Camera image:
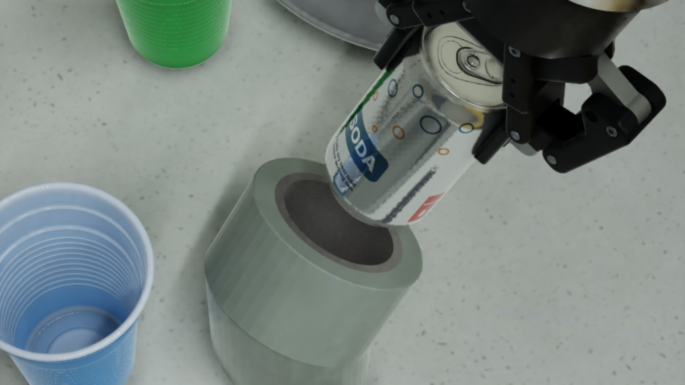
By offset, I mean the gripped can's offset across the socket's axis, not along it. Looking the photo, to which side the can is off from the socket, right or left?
Right
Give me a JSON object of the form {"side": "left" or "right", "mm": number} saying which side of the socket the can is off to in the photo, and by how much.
{"side": "right", "mm": 3.2}
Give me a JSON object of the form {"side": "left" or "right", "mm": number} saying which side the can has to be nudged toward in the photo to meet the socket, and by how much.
{"side": "left", "mm": 3.2}
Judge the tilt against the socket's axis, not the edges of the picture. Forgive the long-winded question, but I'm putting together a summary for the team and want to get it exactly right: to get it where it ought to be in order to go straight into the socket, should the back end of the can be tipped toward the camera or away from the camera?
Away
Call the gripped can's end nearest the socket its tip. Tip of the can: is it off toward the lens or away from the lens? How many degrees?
Away from the lens, 19°
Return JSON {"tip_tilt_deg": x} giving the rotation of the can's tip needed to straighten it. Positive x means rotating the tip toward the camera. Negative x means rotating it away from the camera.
{"tip_tilt_deg": 19}
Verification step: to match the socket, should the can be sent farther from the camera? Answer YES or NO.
YES
